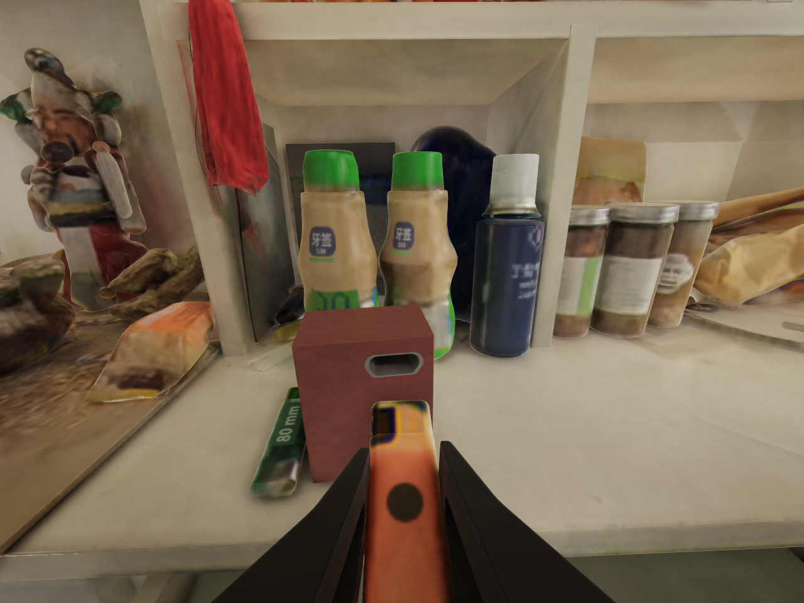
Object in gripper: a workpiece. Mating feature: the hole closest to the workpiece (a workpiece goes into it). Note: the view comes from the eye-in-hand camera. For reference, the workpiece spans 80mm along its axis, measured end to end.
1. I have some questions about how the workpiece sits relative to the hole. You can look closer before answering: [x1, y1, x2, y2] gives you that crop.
[250, 203, 650, 603]
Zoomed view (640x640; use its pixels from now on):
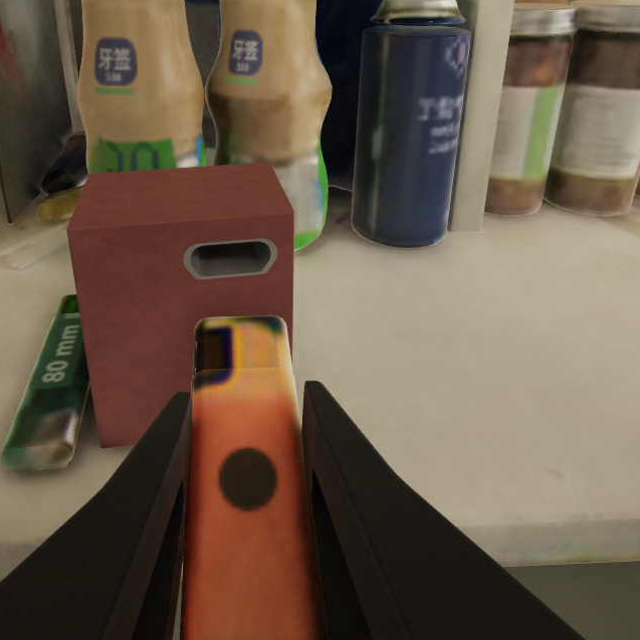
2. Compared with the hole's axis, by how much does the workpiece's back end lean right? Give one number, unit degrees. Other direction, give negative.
-7
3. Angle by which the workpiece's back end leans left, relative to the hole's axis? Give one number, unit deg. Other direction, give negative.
7
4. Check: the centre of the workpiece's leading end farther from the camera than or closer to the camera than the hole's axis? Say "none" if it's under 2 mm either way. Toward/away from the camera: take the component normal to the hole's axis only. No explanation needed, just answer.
farther
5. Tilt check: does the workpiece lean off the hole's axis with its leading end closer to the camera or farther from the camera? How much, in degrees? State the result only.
14° closer
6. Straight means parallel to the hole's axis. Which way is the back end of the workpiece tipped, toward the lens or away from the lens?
Away from the lens
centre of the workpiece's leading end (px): (240, 326)
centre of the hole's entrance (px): (230, 259)
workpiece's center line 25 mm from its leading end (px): (245, 428)
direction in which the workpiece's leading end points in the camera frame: [-0.04, -0.56, 0.83]
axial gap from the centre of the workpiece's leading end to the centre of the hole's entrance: 25.7 mm
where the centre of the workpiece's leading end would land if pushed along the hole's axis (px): (229, 270)
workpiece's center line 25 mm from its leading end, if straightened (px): (255, 407)
